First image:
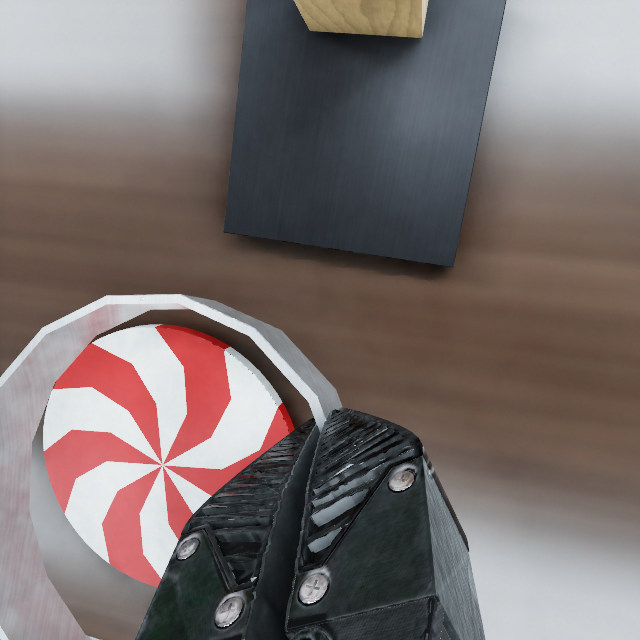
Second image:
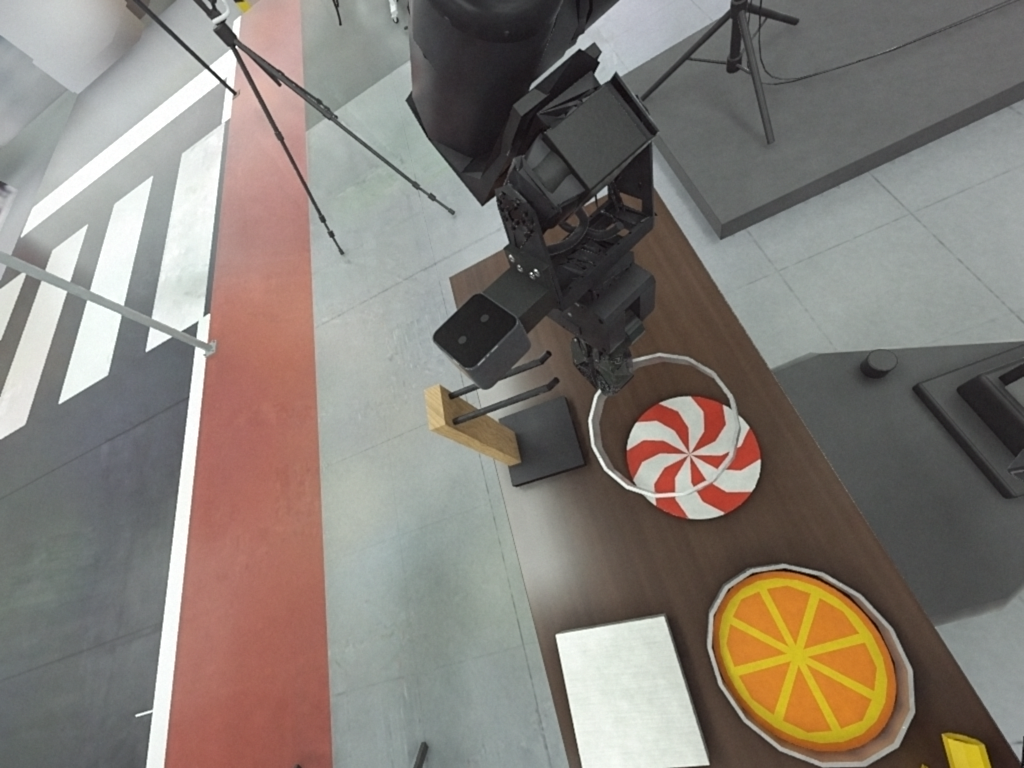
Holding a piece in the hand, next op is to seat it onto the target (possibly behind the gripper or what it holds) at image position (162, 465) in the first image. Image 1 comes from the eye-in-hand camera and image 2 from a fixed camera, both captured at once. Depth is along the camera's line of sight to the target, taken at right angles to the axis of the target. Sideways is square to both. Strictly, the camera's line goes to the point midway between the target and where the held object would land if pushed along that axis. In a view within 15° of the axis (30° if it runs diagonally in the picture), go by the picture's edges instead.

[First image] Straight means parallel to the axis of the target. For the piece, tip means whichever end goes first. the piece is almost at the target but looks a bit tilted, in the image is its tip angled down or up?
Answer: its tip is angled down.
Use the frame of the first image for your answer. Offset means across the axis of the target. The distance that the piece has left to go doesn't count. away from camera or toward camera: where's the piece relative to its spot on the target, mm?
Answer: toward camera, 30.5 mm
